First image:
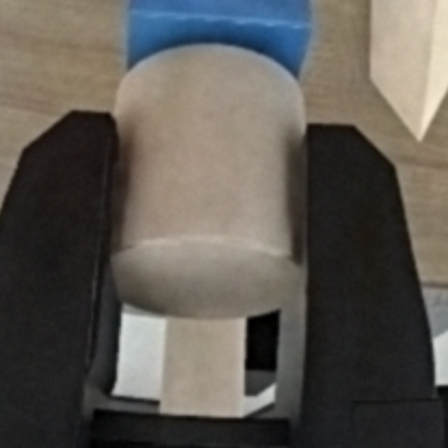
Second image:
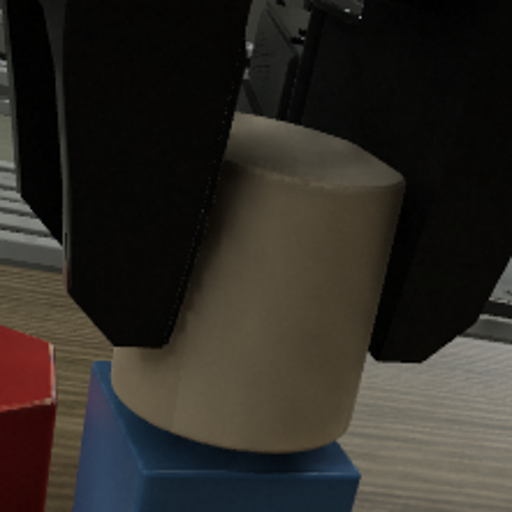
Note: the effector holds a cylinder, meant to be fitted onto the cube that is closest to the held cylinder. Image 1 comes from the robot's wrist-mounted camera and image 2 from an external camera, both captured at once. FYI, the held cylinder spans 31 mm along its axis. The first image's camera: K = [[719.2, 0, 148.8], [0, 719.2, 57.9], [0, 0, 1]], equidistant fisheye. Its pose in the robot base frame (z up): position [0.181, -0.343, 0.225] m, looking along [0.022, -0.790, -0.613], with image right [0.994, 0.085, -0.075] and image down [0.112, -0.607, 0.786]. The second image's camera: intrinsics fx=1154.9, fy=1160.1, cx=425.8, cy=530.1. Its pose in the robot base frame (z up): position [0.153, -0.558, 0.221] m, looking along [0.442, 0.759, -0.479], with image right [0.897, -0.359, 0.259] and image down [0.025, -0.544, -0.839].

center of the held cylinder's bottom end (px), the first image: (210, 102)
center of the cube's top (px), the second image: (224, 414)
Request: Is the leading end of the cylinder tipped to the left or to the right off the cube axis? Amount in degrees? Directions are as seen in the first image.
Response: 0°
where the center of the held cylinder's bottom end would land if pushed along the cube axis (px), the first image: (210, 86)
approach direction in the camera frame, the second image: [-0.26, 0.84, 0.48]
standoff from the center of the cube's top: 3.1 mm
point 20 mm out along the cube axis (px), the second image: (254, 260)
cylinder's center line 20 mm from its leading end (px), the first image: (205, 216)
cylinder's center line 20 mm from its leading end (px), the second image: (261, 239)
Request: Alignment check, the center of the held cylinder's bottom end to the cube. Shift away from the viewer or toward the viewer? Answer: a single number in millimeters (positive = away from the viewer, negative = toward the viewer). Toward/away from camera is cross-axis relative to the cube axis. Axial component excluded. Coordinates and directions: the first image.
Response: -2.0
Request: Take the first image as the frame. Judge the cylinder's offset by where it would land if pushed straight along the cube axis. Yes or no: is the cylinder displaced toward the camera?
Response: No
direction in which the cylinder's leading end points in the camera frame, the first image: [0.08, -0.77, 0.64]
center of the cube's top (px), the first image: (212, 78)
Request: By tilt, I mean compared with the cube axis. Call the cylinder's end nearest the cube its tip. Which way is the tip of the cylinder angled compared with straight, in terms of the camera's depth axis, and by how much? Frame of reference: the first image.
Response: Away from the camera, 2°
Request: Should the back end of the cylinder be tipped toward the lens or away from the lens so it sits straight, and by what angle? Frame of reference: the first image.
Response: Away from the lens, 2°
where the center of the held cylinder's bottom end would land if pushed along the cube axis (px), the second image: (228, 422)
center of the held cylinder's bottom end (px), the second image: (232, 399)
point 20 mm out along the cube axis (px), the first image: (208, 192)
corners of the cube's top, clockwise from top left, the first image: (124, 11), (316, 26), (282, 133), (125, 121)
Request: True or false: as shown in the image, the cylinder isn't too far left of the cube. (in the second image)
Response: True
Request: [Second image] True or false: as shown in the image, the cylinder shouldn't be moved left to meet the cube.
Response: False
